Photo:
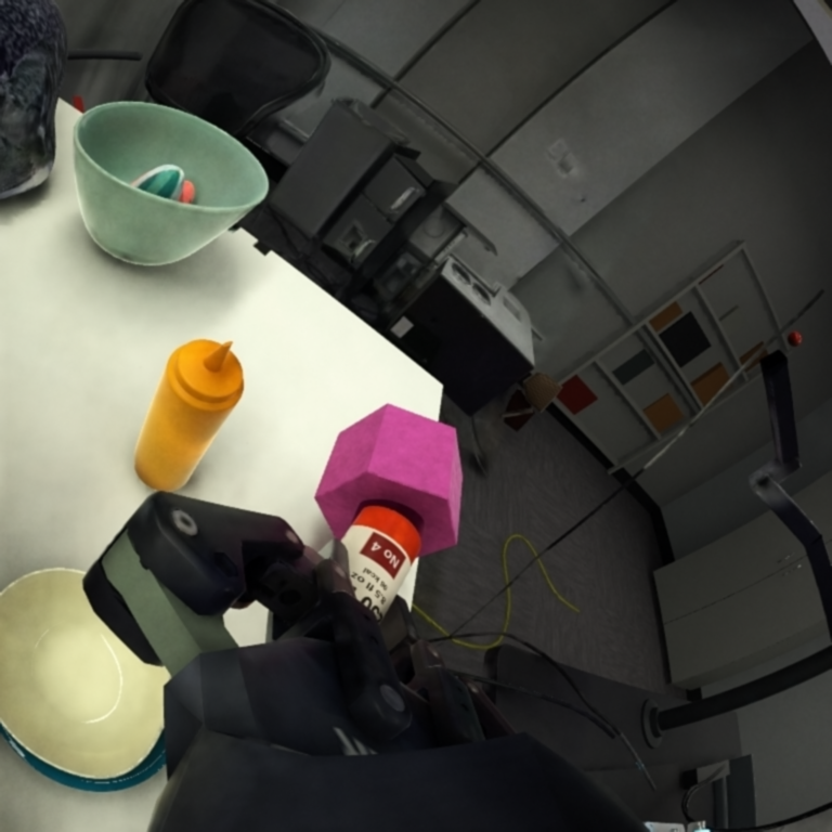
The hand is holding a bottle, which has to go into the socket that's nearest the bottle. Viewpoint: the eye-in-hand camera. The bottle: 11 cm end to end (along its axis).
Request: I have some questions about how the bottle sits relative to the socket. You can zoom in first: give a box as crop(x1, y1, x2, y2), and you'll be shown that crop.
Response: crop(310, 450, 490, 630)
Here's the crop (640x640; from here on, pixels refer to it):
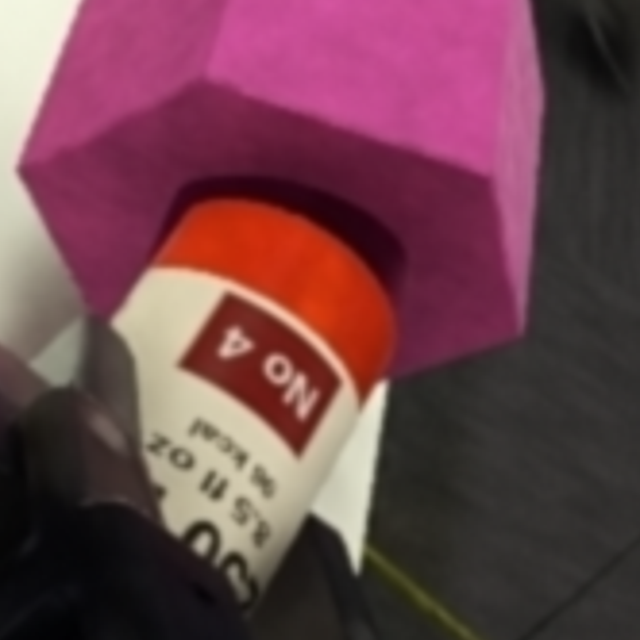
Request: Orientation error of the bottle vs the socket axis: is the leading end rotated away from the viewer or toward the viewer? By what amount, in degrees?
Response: Away, 2°
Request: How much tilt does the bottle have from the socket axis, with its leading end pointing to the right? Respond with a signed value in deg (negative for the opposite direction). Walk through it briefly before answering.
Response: Leading end at (284, 281)
30 mm back along its center line: (173, 460)
If it were straight, that would be at (239, 487)
The difference has a component of 70.9 px to the left
At about 8.77 px/mm, that's 70.9 / 8.77 = 8.1 mm
Its back end leans asin(8.1 / 30) = 16° that way, so its leading end points to the right
Final answer: +16
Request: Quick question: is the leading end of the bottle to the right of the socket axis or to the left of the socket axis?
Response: Right
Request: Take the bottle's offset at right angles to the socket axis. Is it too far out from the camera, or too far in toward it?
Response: Too far in toward the camera, 9.8 mm.
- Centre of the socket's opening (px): (273, 261)
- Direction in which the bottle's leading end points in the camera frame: [0.38, -0.53, 0.76]
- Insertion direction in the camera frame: [0.13, -0.63, 0.76]
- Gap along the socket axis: 9.3 mm
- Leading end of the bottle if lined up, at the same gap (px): (261, 318)
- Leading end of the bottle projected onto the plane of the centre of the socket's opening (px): (296, 223)
